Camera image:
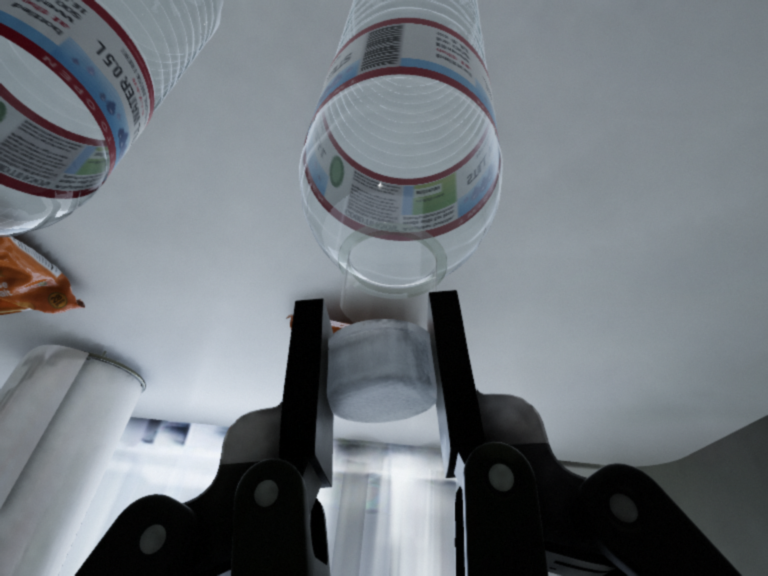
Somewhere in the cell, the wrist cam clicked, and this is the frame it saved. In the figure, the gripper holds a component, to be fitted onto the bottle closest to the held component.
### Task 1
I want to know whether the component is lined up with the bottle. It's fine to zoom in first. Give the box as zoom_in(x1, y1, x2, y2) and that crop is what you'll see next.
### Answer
zoom_in(280, 130, 600, 450)
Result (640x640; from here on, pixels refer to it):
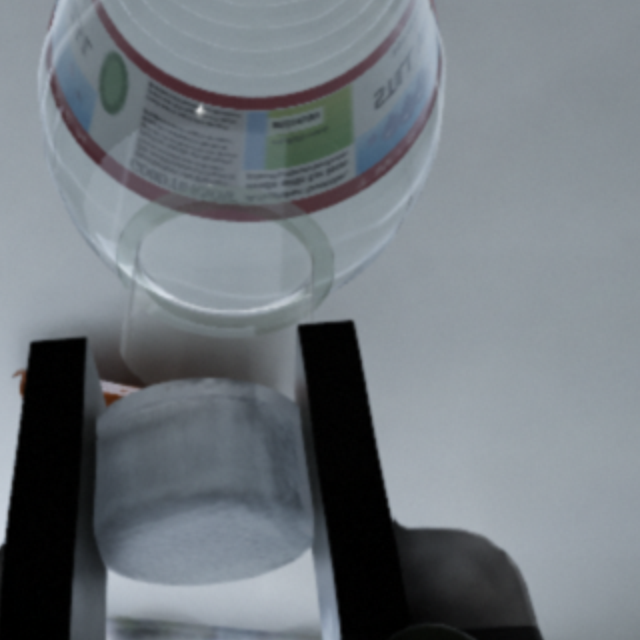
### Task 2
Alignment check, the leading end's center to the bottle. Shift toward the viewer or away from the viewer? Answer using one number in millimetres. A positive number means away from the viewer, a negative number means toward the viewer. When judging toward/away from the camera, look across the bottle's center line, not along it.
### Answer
-9
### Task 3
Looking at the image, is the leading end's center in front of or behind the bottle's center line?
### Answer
behind
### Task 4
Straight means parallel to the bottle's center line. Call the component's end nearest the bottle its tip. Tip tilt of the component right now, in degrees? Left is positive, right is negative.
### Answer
+8°
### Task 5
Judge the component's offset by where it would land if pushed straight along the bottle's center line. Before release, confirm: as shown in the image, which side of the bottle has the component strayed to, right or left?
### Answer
Left
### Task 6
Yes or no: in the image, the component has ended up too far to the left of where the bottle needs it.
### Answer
Yes
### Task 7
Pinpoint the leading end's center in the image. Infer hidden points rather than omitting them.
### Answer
(197, 440)
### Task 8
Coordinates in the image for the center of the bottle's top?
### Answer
(224, 273)
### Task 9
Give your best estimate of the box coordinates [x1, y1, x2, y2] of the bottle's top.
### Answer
[115, 193, 334, 339]
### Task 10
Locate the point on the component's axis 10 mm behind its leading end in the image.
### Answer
(202, 511)
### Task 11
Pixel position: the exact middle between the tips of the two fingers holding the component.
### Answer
(195, 372)
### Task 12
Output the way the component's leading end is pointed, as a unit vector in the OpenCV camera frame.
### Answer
[-0.07, -0.78, 0.62]
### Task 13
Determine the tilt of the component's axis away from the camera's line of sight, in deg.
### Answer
60°
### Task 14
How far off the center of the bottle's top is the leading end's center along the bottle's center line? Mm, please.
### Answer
21 mm
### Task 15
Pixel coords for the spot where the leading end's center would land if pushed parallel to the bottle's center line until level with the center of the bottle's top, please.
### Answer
(210, 314)
